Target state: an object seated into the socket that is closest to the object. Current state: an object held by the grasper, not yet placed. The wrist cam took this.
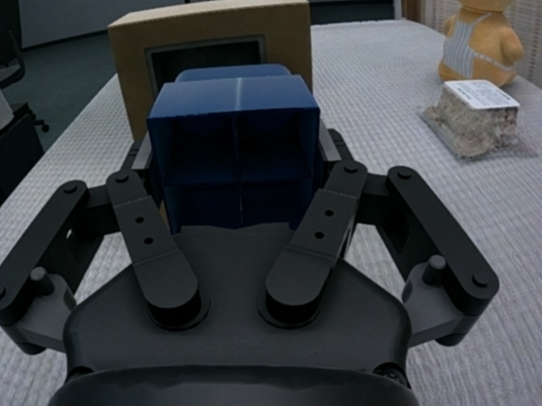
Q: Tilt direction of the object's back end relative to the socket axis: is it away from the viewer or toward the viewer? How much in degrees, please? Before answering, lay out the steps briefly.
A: If it were straight, the object would be seen about 26° from end-on
It's seen about 26° from end-on
Its back end leans 26 - 26 = 0°
Final answer: 0°

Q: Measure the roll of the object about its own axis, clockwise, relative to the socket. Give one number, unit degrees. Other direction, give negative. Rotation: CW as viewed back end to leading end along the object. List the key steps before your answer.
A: Across its leading end, its midline runs from [180, 122] to [291, 115]
Matched to the socket, that would run from [181, 124] to [291, 113]
So it's rolled about 2° clockwise
Final answer: +2

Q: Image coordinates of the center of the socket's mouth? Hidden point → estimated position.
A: [210, 96]

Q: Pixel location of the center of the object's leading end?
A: [235, 119]

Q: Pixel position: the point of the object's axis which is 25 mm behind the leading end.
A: [236, 142]

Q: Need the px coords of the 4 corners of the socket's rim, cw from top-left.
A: [150, 53], [258, 40], [266, 138], [169, 146]

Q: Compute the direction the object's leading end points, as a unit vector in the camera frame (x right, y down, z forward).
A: [0.03, -0.47, 0.88]

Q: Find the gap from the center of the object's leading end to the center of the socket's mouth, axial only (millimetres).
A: 28.2

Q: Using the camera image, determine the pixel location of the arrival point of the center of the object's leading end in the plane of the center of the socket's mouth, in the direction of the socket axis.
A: [235, 99]
